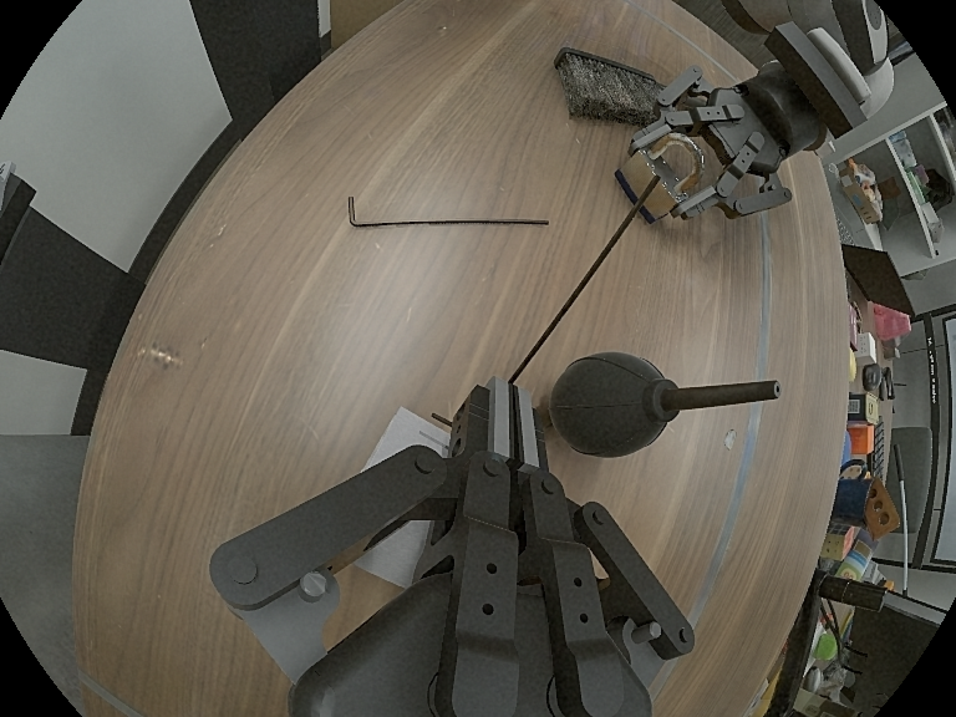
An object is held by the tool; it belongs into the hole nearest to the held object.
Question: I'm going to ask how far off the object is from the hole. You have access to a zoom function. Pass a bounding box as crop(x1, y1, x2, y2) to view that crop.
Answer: crop(360, 300, 560, 500)
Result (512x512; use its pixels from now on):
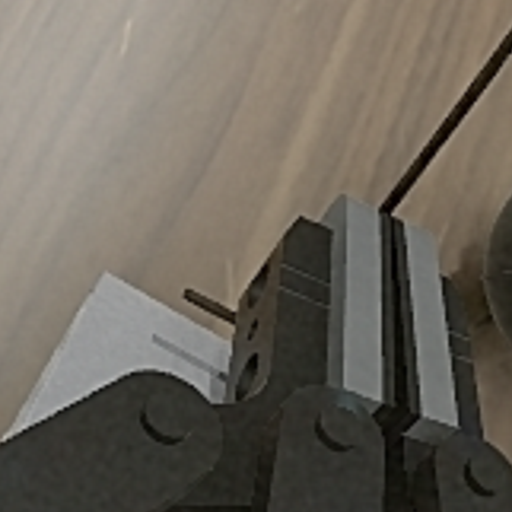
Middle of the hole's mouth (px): (205, 366)
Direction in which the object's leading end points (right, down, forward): [-0.47, 0.71, 0.52]

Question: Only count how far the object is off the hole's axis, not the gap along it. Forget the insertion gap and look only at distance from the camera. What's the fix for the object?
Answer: Move it toward the camera.

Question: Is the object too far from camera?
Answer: Yes
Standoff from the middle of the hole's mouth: 8.0 mm
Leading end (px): (232, 324)

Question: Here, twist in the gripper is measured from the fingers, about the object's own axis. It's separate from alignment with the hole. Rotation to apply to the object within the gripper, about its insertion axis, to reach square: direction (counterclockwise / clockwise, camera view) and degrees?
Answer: counterclockwise, 6°

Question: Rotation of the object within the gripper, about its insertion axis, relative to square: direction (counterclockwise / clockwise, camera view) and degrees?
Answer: clockwise, 6°
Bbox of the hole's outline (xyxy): [150, 333, 258, 399]

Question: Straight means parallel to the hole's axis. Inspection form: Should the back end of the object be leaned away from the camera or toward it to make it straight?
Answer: The back end should be leaned 14° away from the camera.

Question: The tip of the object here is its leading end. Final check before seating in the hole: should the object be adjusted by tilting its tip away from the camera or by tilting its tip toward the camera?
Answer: It should be adjusted by tilting its tip 14° toward the camera.
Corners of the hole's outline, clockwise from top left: (153, 333), (258, 391), (257, 399), (150, 341)
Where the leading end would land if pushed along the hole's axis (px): (207, 359)
